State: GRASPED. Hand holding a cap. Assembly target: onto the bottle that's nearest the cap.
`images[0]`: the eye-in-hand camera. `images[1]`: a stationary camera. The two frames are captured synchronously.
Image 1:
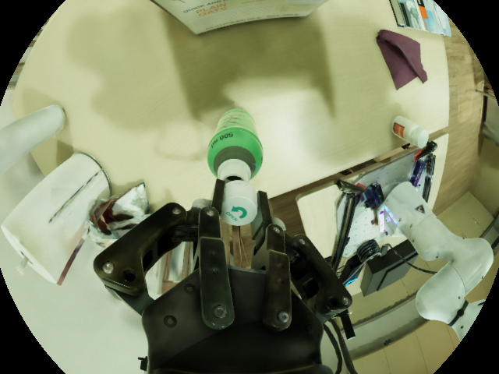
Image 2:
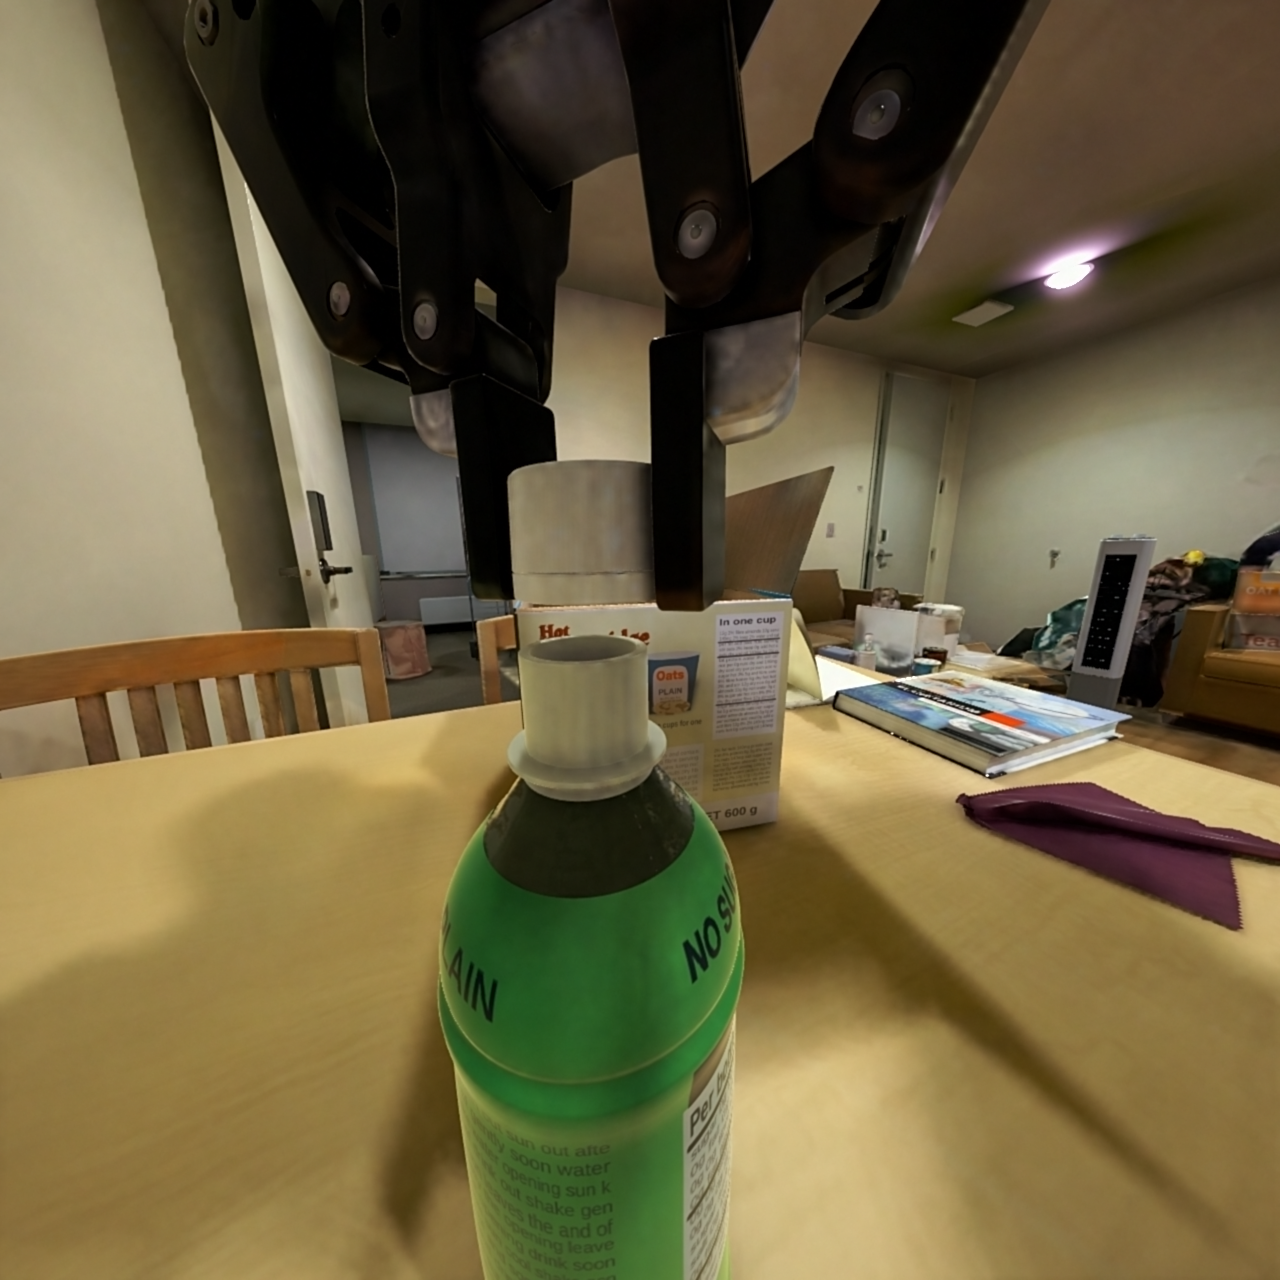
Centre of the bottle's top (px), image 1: (233,186)
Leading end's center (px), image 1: (238,195)
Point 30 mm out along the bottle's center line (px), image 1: (232,209)
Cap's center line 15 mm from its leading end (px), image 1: (237,207)
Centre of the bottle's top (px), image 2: (583,646)
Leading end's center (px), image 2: (600,594)
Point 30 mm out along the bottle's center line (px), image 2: (575,487)
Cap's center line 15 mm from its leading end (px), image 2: (596,510)
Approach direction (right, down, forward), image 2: [0.02, 0.98, 0.21]
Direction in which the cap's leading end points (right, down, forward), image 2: [0.02, 0.98, 0.22]
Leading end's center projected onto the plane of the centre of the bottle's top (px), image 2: (602,649)
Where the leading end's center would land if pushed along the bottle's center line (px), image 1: (238,188)
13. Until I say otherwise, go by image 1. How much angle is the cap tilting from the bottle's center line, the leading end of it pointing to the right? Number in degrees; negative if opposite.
0
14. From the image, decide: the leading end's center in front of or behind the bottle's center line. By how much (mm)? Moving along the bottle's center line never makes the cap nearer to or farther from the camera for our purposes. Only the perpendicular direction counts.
Behind, 2 mm
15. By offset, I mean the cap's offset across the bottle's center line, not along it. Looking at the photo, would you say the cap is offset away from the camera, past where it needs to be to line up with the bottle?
Yes
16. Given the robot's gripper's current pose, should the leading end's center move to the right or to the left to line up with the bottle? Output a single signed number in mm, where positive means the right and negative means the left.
-4
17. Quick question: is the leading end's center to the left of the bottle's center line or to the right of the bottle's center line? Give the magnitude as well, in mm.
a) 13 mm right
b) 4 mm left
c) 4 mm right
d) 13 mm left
c
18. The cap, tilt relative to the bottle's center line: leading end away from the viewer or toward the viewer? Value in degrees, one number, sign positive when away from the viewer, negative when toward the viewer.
0
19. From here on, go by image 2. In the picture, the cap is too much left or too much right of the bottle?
Too much right
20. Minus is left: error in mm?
4 mm
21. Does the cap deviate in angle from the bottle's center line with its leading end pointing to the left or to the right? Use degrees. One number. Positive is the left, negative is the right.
0
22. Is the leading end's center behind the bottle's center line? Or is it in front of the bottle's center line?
In front
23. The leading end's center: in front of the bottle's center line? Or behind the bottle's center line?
In front
